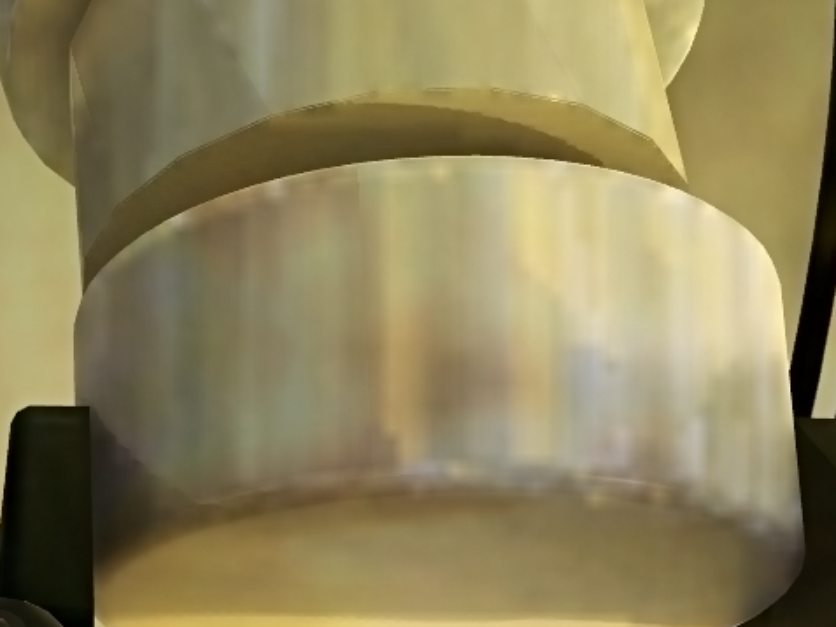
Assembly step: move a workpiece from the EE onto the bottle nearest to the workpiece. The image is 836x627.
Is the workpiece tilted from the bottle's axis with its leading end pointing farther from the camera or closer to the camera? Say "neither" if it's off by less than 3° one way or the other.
Closer

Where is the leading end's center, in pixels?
(419, 317)

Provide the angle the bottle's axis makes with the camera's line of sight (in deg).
59°

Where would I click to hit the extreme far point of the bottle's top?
(408, 411)

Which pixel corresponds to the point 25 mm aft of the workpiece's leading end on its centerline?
(434, 585)

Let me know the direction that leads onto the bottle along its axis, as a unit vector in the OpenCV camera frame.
[-0.08, -0.88, 0.46]

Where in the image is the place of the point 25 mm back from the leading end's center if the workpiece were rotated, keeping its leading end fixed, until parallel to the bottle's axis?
(460, 574)

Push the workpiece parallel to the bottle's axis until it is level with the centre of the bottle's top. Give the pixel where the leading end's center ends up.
(411, 269)

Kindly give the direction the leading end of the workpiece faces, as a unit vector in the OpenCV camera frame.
[0.00, -0.93, 0.37]

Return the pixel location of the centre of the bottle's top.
(385, 275)

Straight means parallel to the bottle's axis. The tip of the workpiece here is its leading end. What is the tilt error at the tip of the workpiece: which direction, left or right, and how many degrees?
Right, 5°

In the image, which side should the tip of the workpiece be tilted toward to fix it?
Left

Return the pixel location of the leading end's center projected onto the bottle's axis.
(392, 322)

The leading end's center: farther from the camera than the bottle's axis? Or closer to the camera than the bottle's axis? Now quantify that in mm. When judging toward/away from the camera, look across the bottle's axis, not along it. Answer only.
0 mm

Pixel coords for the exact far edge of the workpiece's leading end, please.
(438, 436)

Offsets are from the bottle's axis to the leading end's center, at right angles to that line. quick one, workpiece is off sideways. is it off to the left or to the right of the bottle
to the right

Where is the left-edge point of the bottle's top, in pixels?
(85, 324)

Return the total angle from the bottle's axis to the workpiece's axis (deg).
8°
